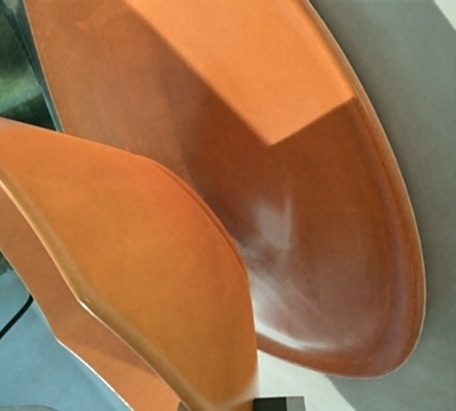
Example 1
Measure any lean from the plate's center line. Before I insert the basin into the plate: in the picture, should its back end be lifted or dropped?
Lifted

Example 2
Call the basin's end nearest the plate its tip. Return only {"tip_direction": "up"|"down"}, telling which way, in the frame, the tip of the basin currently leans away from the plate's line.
{"tip_direction": "up"}

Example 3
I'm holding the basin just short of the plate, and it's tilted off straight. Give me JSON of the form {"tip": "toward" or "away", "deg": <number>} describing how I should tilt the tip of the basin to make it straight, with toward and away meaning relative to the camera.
{"tip": "away", "deg": 2}

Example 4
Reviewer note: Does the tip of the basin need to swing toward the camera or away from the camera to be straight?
The tip needs to swing 2° away from the camera.

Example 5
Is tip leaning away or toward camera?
toward

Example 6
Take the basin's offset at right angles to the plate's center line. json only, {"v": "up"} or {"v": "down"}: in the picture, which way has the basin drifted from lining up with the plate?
{"v": "down"}

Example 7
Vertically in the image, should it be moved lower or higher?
Higher

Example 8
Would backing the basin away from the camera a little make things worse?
No

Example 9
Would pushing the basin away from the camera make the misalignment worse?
No
